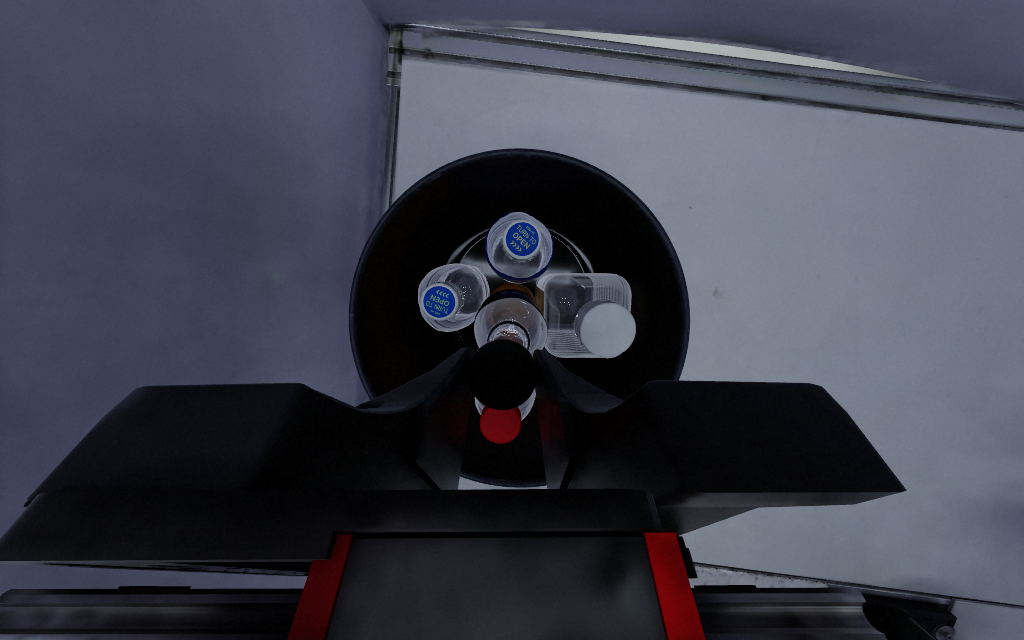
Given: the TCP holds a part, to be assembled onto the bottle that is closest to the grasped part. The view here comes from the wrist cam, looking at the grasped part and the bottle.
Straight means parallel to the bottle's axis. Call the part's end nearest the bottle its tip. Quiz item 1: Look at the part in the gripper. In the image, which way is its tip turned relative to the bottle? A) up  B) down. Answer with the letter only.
B
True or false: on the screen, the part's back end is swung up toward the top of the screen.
True
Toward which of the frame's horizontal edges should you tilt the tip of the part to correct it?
Toward the top edge
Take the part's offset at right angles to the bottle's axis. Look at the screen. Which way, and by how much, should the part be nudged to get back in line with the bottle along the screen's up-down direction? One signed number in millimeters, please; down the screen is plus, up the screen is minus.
+4.4 mm
